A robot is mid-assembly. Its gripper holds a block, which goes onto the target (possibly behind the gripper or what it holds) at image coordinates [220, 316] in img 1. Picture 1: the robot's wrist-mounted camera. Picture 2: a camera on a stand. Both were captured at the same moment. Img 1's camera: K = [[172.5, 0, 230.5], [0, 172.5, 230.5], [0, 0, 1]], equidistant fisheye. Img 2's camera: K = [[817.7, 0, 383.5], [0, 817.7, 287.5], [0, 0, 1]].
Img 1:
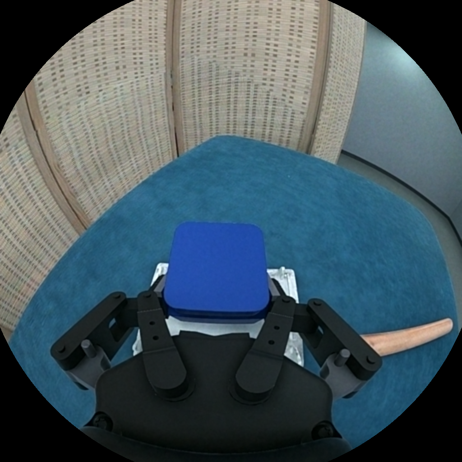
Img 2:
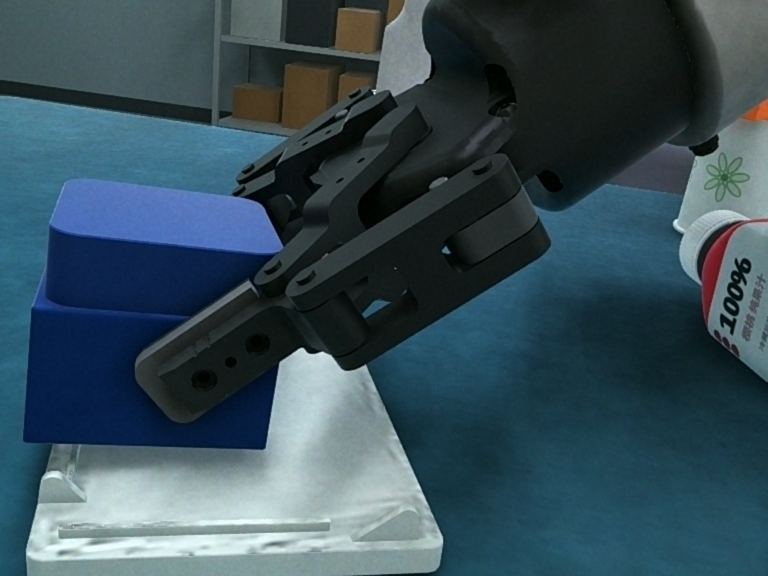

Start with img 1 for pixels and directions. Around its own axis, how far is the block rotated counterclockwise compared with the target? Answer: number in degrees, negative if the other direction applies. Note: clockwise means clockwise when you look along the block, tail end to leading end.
2

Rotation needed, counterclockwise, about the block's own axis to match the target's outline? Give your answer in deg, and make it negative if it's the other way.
-2

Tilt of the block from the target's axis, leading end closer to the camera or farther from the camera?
farther

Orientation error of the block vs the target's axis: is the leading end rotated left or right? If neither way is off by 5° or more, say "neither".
neither

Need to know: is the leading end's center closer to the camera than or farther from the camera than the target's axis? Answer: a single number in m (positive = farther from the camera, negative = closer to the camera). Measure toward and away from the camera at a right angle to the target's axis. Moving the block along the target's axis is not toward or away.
0.0249

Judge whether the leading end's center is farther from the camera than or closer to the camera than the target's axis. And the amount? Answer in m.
0.0249 m farther
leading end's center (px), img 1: [218, 288]
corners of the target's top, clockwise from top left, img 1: [155, 261], [293, 268], [304, 368], [133, 358]
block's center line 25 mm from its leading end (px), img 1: [217, 279]
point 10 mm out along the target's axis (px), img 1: [220, 314]
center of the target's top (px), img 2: [229, 405]
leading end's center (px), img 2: [149, 392]
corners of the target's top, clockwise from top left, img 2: [85, 312], [344, 314], [447, 544], [16, 572]
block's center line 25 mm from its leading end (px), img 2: [157, 317]
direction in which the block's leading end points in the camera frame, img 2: [-0.19, 0.93, 0.31]
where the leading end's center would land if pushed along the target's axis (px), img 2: [149, 412]
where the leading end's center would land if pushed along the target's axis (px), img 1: [218, 291]
